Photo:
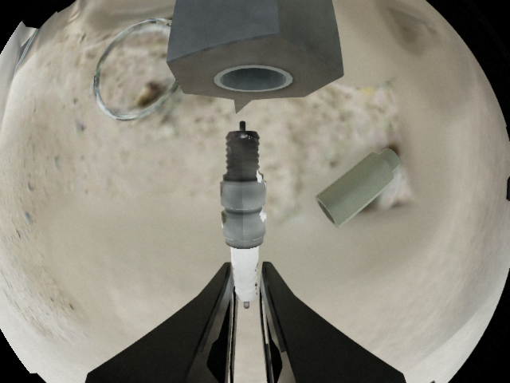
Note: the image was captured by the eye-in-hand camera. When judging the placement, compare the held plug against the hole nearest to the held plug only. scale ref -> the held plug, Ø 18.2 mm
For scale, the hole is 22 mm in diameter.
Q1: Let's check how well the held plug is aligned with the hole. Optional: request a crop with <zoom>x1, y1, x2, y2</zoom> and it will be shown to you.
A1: <zoom>120, 0, 370, 250</zoom>
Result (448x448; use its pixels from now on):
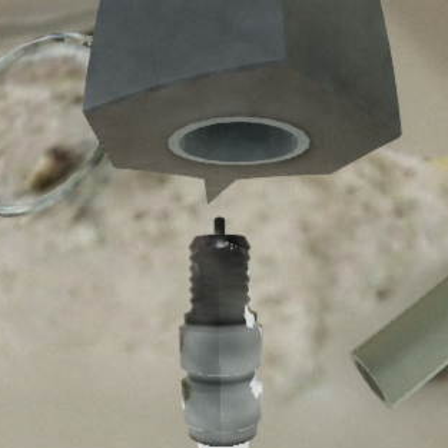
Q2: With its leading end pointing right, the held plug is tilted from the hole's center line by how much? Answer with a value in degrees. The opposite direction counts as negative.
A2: 0
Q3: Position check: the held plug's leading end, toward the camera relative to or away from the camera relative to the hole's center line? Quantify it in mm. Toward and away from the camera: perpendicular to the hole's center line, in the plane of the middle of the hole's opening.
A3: 12 mm away
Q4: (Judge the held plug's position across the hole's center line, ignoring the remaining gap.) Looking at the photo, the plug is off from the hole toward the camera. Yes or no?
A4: No
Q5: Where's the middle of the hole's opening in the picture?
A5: (238, 144)
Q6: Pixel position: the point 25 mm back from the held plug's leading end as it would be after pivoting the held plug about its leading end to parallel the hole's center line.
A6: (220, 331)
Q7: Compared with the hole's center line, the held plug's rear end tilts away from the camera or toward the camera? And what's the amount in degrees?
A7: 0°
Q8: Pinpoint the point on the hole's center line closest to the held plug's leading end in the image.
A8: (239, 206)
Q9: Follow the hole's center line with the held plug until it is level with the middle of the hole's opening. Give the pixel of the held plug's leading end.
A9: (219, 162)
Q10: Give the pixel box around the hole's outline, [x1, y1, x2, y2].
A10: [178, 121, 298, 162]
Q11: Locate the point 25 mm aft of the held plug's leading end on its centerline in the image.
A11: (220, 331)
